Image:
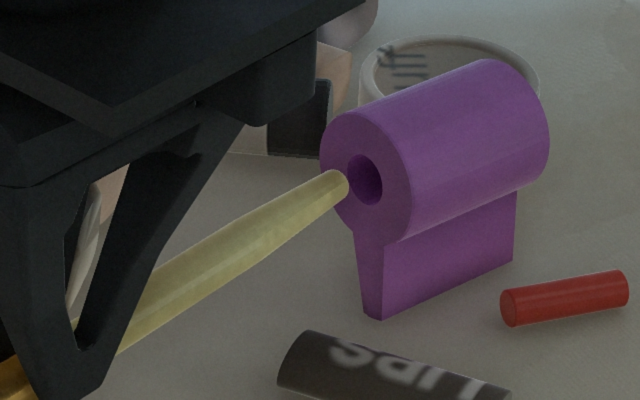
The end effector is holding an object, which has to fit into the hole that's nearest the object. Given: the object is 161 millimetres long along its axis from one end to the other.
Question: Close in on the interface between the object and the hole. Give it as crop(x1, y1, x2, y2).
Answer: crop(220, 70, 460, 310)
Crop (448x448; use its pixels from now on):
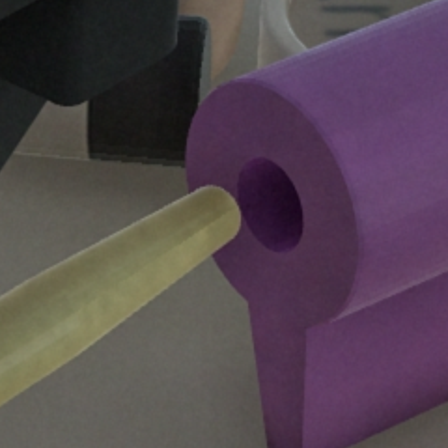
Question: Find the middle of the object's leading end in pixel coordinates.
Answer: (222, 209)
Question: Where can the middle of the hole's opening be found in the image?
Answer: (270, 205)
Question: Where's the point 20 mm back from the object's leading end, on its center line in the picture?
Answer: (117, 278)
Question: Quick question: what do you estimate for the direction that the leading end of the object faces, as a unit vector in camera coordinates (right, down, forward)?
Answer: [0.62, -0.41, 0.66]
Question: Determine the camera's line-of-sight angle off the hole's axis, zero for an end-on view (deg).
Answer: 53.4 deg
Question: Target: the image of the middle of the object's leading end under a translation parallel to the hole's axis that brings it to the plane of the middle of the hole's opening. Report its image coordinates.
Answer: (277, 186)
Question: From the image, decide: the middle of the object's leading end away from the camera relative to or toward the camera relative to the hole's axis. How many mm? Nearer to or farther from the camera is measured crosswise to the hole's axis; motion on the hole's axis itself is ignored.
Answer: Toward, 2.7 mm
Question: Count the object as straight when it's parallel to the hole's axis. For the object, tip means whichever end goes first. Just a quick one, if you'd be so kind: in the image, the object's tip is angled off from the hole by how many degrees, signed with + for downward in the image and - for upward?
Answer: -8.2°
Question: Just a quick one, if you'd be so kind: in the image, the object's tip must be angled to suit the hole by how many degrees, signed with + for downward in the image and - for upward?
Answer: +8.2°
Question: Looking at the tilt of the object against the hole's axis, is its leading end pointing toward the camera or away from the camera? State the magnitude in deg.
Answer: Away, 6.5 deg
